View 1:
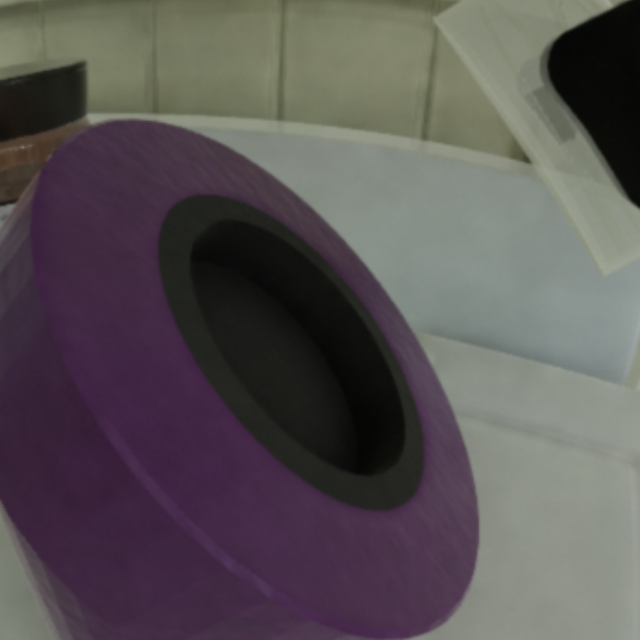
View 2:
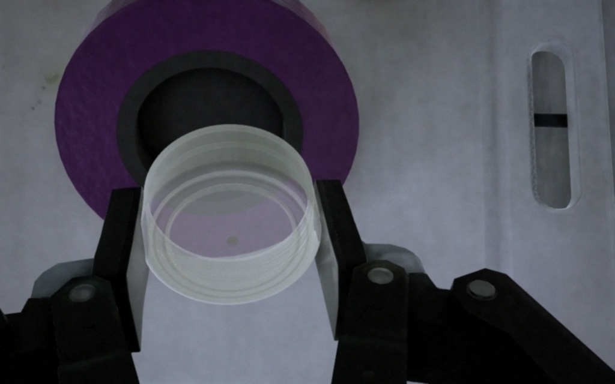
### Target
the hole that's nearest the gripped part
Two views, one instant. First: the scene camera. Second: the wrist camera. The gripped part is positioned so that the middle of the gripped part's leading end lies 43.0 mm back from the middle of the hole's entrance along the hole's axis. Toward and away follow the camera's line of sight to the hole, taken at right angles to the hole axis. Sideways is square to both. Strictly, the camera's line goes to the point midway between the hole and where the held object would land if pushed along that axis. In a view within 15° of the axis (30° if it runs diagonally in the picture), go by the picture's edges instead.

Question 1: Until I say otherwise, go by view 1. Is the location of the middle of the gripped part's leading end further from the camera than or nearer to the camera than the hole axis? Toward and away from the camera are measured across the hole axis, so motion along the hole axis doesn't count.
further
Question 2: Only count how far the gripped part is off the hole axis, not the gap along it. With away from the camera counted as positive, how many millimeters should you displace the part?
-4.8 mm
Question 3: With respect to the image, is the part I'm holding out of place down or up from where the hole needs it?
up
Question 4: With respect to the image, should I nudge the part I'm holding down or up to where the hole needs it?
down
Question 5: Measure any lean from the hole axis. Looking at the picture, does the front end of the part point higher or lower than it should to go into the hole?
higher
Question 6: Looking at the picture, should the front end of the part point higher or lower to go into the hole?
lower
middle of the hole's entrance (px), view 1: (310, 338)
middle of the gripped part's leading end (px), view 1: (523, 145)
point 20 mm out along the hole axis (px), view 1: (411, 264)
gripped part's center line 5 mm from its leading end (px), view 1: (552, 128)
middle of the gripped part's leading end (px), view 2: (229, 197)
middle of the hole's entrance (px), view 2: (211, 138)
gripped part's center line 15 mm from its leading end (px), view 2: (231, 233)
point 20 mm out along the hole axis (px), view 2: (210, 169)
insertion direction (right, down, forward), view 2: [-0.11, -0.52, 0.84]
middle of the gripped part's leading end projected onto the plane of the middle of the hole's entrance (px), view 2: (227, 125)
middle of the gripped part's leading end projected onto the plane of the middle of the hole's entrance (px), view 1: (300, 305)
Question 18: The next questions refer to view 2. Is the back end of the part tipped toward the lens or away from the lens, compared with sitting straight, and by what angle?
Away from the lens, 3.3°
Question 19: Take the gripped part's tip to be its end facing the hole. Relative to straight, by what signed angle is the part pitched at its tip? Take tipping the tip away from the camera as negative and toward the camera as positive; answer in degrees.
+3.3°
